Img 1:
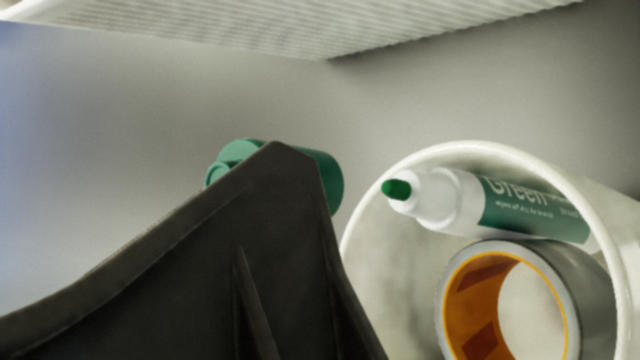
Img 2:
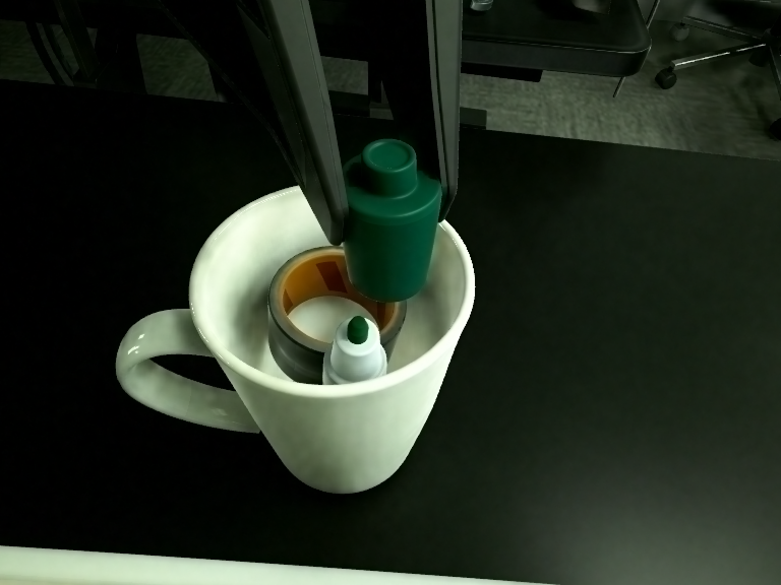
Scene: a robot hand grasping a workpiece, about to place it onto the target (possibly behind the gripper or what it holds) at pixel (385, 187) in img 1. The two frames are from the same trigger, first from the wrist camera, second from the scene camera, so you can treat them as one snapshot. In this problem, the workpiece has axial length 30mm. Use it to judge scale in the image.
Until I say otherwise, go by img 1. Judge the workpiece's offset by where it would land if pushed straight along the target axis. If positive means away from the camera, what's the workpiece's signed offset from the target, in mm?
+6.2 mm
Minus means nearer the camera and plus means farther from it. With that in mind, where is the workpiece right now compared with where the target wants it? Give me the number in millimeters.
+6.2 mm
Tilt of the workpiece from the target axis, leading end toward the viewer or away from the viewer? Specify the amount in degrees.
1° away
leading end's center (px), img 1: (317, 187)
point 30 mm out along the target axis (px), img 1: (299, 181)
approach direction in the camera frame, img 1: [0.68, 0.05, 0.73]
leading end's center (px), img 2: (387, 272)
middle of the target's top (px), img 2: (358, 320)
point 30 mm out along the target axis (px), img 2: (357, 230)
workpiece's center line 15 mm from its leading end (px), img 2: (389, 220)
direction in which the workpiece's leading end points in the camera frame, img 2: [-0.03, 0.64, 0.77]
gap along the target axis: 17.8 mm
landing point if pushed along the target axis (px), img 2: (384, 321)
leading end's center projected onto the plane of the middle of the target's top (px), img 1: (365, 190)
